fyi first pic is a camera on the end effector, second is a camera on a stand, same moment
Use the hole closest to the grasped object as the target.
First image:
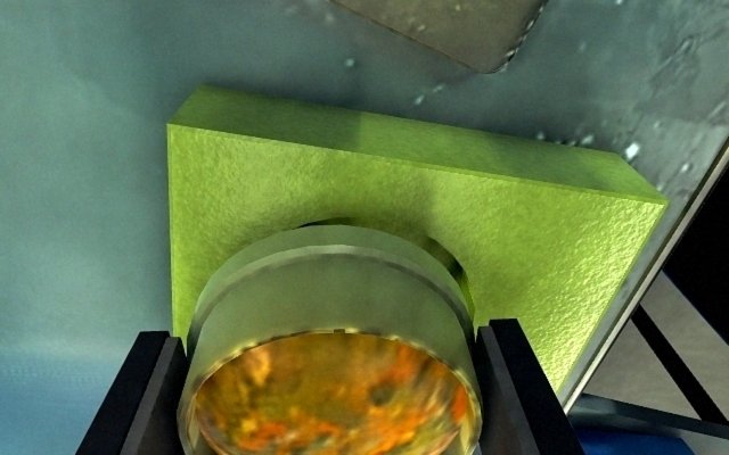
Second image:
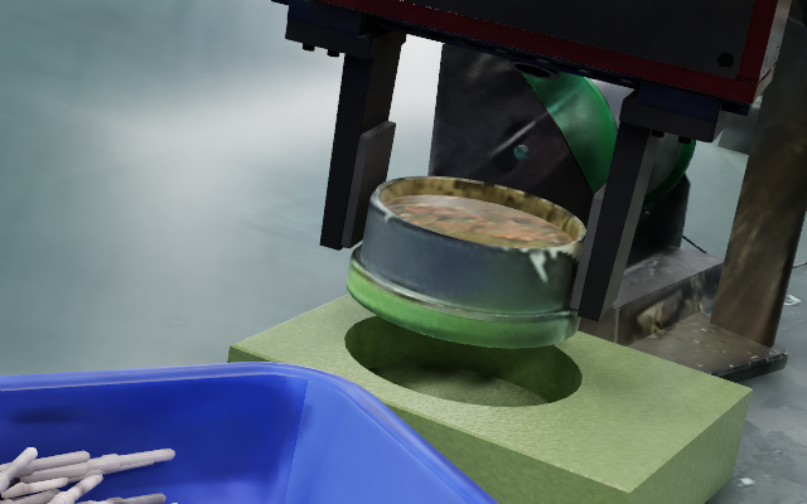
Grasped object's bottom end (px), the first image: (333, 336)
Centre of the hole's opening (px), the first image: (352, 321)
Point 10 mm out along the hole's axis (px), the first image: (352, 345)
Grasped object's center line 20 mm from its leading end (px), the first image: (333, 396)
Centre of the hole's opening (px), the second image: (463, 356)
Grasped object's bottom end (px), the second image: (461, 304)
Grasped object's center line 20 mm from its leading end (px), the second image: (473, 244)
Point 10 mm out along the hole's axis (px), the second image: (469, 326)
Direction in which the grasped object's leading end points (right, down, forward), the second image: [-0.17, 0.93, 0.31]
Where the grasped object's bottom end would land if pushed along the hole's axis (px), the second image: (454, 345)
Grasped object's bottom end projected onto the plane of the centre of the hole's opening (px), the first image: (334, 303)
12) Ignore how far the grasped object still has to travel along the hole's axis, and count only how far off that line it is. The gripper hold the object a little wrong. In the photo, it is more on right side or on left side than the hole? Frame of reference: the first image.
Left side
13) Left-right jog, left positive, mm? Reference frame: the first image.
-5.4 mm
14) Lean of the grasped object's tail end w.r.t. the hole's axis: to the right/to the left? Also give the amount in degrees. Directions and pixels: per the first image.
1 deg right
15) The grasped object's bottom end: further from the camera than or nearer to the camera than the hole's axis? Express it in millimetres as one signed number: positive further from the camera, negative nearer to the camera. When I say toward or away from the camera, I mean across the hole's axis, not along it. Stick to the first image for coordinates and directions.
-7.3
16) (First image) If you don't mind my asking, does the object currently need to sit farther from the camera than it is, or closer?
farther
